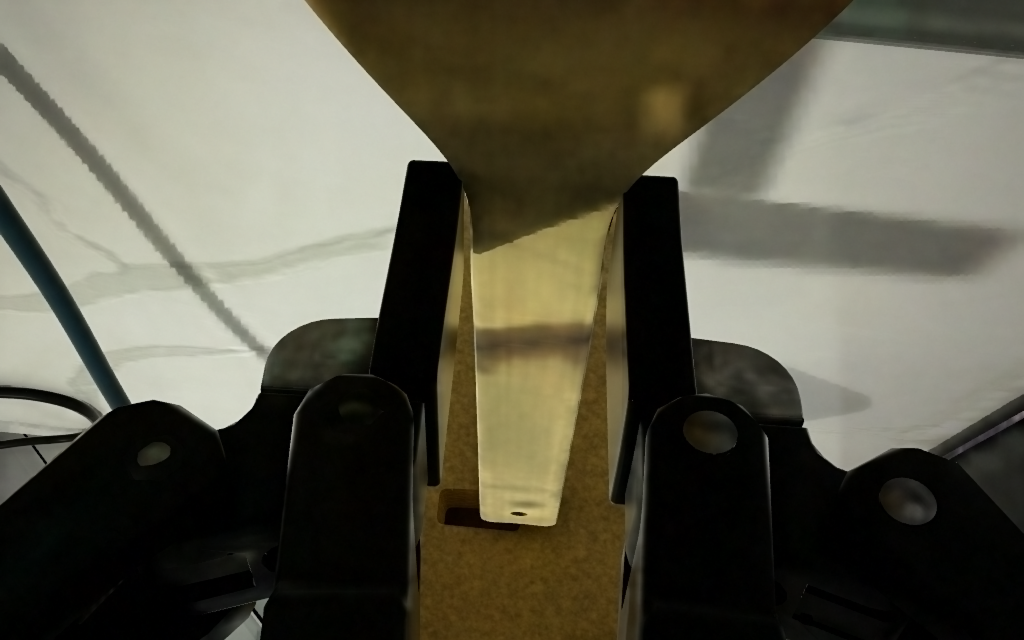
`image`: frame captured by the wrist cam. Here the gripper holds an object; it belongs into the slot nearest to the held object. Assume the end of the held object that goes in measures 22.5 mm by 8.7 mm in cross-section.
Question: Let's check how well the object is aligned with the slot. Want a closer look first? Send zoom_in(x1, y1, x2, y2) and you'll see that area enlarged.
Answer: zoom_in(370, 350, 650, 630)
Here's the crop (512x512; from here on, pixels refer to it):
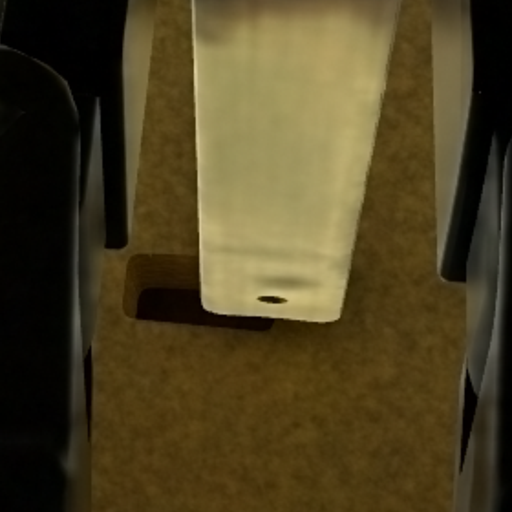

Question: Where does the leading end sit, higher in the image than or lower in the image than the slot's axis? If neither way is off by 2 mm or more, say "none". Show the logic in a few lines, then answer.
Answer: Leading end at (272, 295), slot at (200, 290)
Gap along the axis ≈ 2.6 mm
Pushed straight in, it lands at (272, 297)
Its miss has a component of 6.8 px down in the image
Scale that way ≈ 6.14 px/mm
Offset = 6.8 / 6.14 = 1.1 mm
So: none

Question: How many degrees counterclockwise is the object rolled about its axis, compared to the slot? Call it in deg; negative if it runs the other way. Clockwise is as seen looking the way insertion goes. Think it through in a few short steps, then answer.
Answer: Across its leading end, its midline runs from (212, 290) to (331, 299)
Matched to the slot, that would run from (212, 289) to (331, 300)
So it's rolled about 1° counterclockwise
So: 1

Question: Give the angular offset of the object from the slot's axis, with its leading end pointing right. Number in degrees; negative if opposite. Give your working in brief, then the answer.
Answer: Leading end at (272, 295)
50 mm back along its center line: (279, 211)
If it were straight, that would be at (277, 238)
The difference has a component of 2.4 px right
At about 7.22 px/mm, that's 2.4 / 7.22 = 0.3 mm
Its tail end leans asin(0.3 / 50) = 0° that way
So: 0

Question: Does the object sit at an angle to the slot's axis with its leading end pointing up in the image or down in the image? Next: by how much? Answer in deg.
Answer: down, 4°
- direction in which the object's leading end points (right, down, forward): [-0.01, 0.40, 0.92]
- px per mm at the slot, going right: 6.1
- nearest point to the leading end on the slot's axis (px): (200, 288)
